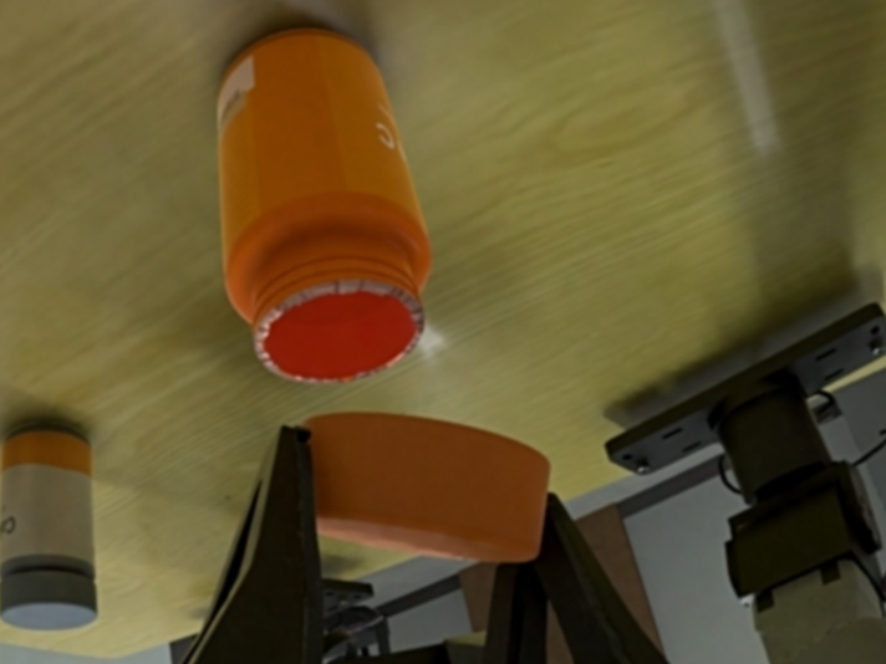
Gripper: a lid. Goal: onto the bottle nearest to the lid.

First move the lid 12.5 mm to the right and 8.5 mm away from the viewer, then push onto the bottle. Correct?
Not yet. That move goes the wrong way. Tilt the lid's tail end 21° to the right and 12° toward the viewer, pivoting on its leading end. Move the lid 12.5 mm to the left and 8.5 mm away from the viewer. Then push it straight on.
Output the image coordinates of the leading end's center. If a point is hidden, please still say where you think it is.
(424, 450)
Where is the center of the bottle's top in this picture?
(341, 338)
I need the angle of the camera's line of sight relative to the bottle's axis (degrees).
55°
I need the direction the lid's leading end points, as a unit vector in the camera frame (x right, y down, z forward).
[0.15, -0.96, 0.26]
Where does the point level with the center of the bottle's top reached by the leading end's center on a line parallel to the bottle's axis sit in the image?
(391, 306)
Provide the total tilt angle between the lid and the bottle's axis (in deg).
24°
